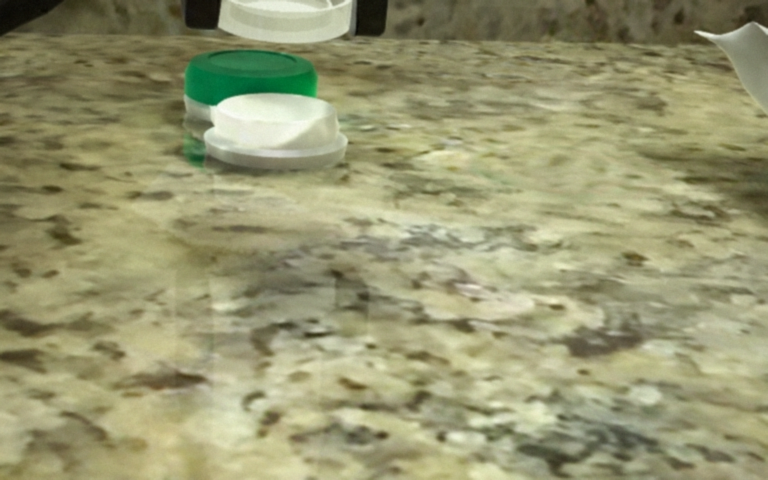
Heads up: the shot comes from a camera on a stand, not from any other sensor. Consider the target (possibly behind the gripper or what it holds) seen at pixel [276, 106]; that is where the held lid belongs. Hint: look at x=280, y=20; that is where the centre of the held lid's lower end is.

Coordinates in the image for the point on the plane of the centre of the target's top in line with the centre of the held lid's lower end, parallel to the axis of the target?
x=277, y=104

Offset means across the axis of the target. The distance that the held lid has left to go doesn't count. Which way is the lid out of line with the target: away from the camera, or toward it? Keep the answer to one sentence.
It is out of line away from the camera.

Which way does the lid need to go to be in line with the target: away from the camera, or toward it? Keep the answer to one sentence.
It needs to go toward the camera.

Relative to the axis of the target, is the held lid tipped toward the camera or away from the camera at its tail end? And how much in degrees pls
toward, 6°

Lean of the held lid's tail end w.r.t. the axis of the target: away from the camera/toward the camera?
toward

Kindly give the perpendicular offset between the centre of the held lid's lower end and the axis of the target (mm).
1.7 mm
